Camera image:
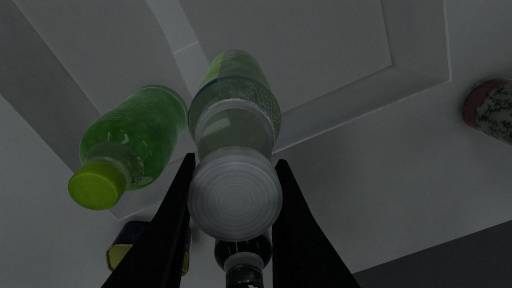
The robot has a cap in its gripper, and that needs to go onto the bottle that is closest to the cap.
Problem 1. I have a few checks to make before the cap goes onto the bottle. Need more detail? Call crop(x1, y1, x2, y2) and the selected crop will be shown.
crop(150, 78, 360, 288)
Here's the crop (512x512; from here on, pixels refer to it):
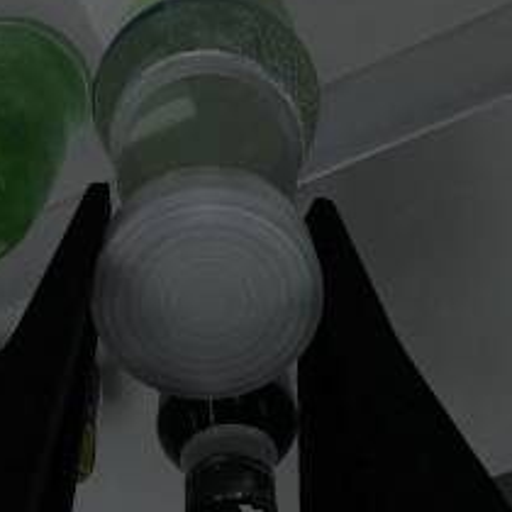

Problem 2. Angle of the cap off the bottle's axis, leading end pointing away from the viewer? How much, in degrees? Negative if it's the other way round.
9

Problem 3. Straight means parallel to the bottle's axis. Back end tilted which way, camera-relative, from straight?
Toward the camera.

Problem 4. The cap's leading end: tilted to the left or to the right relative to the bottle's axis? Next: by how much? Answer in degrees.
Left, 1°

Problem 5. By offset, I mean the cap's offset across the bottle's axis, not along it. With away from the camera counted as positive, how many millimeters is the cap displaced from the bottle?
14 mm

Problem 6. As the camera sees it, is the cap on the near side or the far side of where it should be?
the far side

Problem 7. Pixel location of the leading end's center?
(208, 268)

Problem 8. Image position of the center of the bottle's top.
(208, 180)

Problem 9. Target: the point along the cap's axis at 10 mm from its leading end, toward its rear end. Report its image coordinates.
(208, 294)

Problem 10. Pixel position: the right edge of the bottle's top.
(299, 180)

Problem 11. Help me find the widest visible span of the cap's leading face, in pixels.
216 px

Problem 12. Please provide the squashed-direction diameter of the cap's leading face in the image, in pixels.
194 px

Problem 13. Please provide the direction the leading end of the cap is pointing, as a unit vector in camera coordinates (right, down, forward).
[-0.09, -0.29, 0.95]

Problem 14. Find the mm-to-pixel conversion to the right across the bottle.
5.3

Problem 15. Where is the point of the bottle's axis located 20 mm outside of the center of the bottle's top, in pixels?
(208, 238)

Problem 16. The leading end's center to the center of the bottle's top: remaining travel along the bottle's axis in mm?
8 mm

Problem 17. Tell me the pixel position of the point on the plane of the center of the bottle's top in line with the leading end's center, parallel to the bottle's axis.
(208, 244)

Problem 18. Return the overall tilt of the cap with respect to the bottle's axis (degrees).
9°
